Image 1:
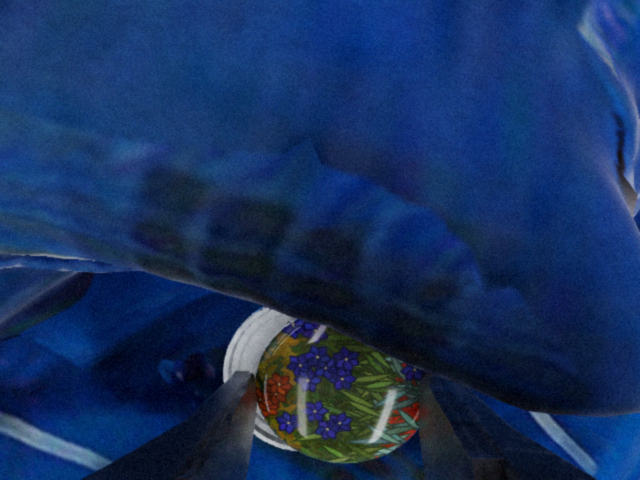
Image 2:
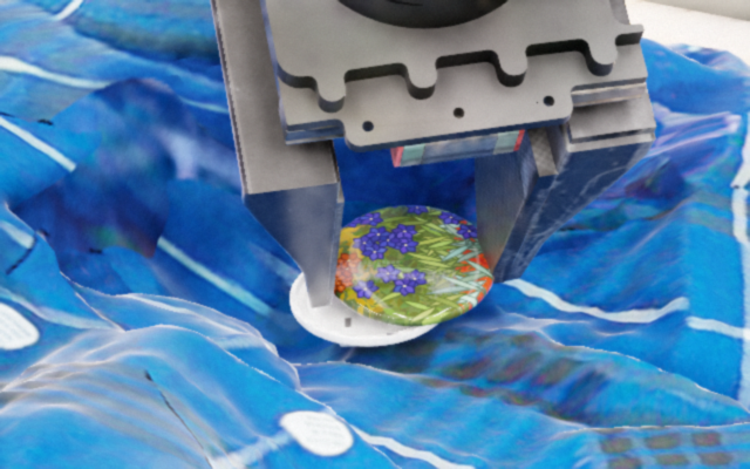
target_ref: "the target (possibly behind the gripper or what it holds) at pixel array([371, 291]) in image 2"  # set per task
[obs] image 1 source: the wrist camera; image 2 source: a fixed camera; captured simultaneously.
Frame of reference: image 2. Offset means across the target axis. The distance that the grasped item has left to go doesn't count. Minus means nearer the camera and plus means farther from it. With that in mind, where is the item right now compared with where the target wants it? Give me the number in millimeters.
+1.9 mm
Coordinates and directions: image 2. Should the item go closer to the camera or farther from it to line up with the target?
Closer
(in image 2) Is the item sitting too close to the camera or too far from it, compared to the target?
Too far
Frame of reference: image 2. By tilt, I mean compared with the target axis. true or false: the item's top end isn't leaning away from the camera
true
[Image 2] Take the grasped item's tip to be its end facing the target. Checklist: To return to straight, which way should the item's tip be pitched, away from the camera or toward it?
The tip should be pitched 10° toward the camera.
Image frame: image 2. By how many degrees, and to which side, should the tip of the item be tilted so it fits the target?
2° to the right
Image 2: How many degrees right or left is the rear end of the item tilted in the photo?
2° right.
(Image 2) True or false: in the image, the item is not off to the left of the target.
True
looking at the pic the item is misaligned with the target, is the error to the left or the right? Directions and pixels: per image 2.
to the right
